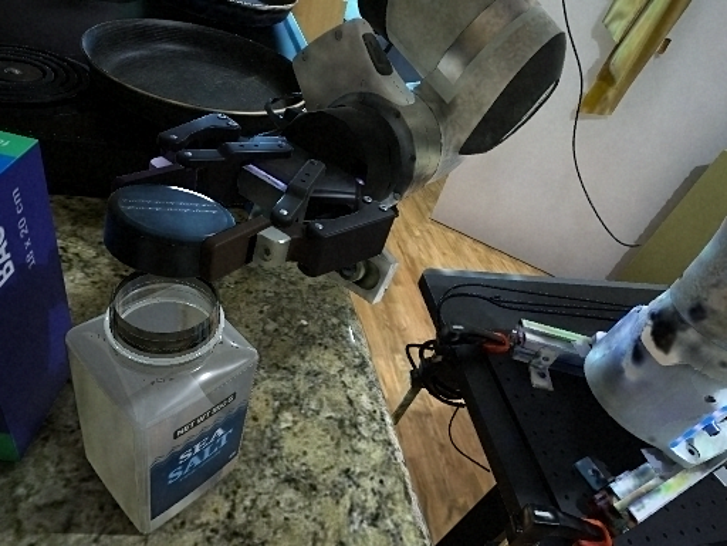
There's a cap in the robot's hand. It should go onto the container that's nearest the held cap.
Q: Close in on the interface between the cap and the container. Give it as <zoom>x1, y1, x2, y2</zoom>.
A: <zoom>80, 170, 280, 370</zoom>
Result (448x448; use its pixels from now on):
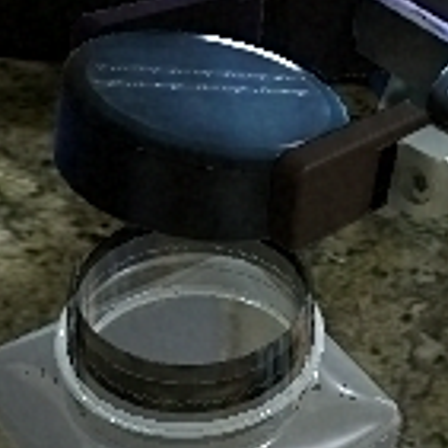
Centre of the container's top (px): x=196, y=282
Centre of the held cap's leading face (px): x=198, y=170
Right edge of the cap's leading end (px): x=329, y=189
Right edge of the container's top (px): x=315, y=282
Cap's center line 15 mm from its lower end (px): x=210, y=107
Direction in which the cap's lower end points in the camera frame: [-0.34, 0.83, 0.44]
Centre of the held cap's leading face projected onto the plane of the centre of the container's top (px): x=197, y=237

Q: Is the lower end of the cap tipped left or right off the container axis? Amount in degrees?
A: Left, 7.8°

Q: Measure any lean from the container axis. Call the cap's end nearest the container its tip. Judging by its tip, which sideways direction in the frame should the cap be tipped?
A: Right

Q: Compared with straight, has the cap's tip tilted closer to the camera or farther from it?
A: Closer to the camera.

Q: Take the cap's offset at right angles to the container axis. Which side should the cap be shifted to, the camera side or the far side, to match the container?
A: The camera side, 13.9 mm.

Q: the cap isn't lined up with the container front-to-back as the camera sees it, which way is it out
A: back, away from the camera
